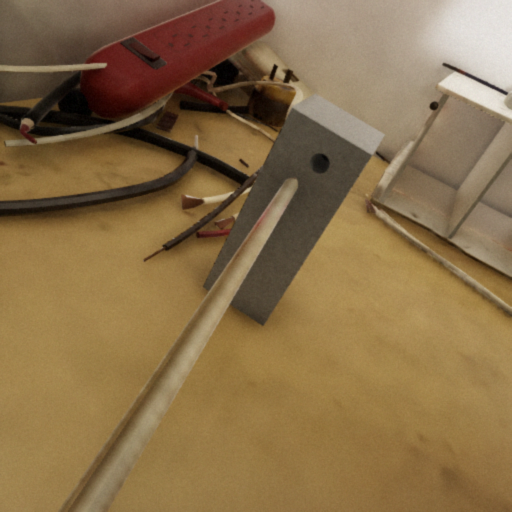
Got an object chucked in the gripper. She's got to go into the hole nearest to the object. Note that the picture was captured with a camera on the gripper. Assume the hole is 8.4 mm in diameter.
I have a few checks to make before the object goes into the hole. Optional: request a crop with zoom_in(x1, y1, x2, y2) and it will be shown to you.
zoom_in(250, 120, 350, 220)
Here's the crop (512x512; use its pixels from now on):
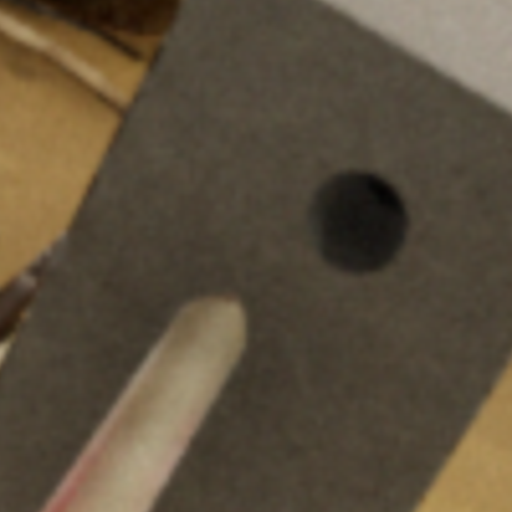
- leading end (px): [229, 303]
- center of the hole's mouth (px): [356, 223]
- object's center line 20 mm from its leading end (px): [177, 384]
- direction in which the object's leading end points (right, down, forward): [0.26, -0.44, 0.86]
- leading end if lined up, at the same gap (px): [331, 250]
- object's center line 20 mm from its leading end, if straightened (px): [151, 382]
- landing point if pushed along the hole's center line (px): [256, 275]
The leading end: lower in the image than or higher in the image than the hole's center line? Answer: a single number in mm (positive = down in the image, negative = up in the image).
5.2
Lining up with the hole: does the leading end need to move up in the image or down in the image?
up
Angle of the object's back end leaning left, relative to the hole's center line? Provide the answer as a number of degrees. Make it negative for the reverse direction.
-6
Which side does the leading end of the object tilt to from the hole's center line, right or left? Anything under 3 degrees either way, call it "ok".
left
